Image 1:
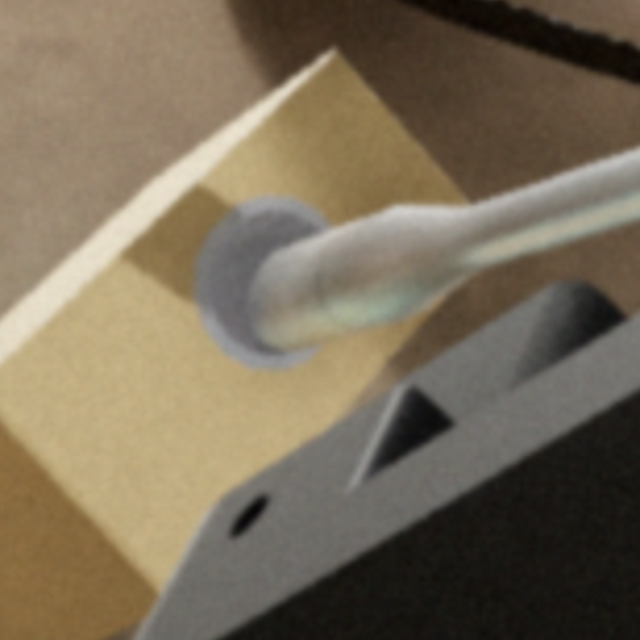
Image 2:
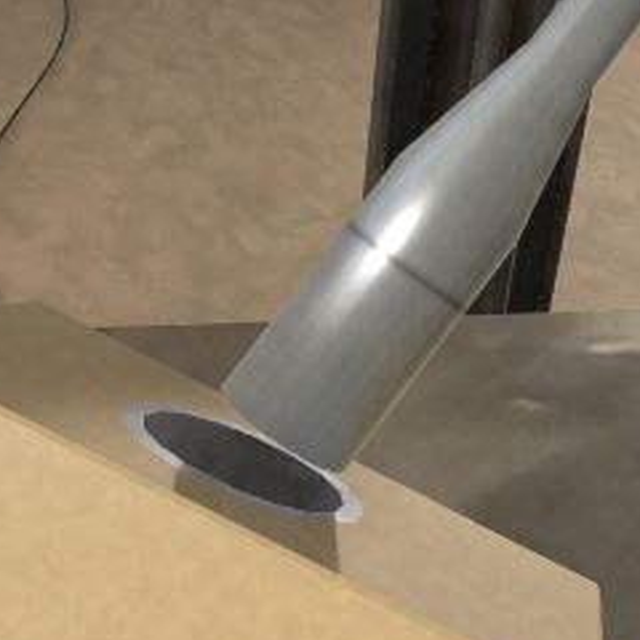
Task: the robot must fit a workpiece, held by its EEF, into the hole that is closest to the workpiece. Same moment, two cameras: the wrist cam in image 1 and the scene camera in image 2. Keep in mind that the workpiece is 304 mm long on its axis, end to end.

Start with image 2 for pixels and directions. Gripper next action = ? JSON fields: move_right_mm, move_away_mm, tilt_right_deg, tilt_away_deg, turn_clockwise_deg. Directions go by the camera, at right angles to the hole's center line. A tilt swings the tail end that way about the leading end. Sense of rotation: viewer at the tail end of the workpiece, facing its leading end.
{"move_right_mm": -1.8, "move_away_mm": -3.0, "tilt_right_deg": -8, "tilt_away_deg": -3, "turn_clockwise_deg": 0}
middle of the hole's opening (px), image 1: [273, 281]
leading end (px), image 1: [295, 297]
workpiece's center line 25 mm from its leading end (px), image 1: [385, 265]
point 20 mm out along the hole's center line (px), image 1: [348, 234]
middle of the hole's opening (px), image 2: [246, 461]
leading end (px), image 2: [282, 431]
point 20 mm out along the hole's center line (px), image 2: [338, 284]
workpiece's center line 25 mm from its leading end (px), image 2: [424, 233]
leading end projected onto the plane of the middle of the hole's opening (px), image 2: [267, 461]
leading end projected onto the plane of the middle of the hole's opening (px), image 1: [283, 305]
